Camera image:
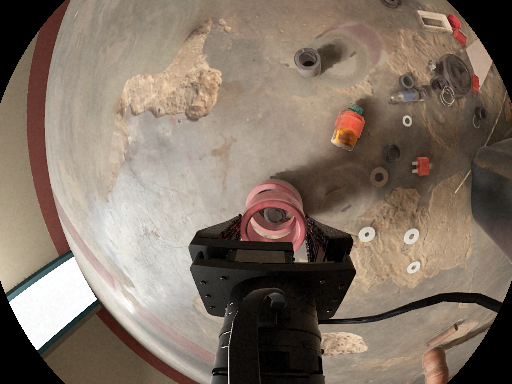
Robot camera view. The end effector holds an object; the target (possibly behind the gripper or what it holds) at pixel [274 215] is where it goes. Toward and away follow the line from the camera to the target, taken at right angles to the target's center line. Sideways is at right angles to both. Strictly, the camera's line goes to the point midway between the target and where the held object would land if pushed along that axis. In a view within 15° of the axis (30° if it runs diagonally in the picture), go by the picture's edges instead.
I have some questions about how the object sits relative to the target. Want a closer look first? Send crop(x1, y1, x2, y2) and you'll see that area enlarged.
crop(230, 160, 330, 260)
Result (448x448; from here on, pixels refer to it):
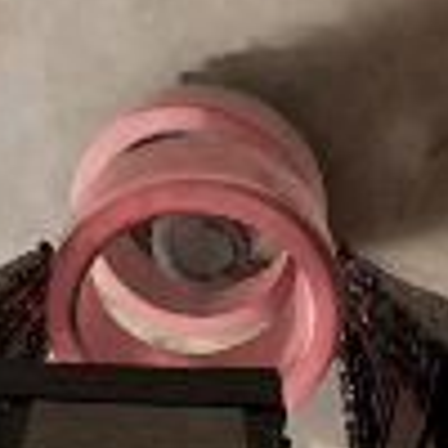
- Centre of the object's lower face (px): (195, 264)
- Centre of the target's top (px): (201, 248)
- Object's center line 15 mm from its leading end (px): (195, 292)
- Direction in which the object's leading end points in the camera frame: [0.09, -0.32, 0.94]
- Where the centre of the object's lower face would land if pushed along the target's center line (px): (203, 249)
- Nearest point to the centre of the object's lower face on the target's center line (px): (193, 263)
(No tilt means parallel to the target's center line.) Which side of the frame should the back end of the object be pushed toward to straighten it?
Left
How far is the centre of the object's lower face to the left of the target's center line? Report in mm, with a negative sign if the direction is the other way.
-0.6
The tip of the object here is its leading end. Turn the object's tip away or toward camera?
toward
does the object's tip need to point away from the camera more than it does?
no
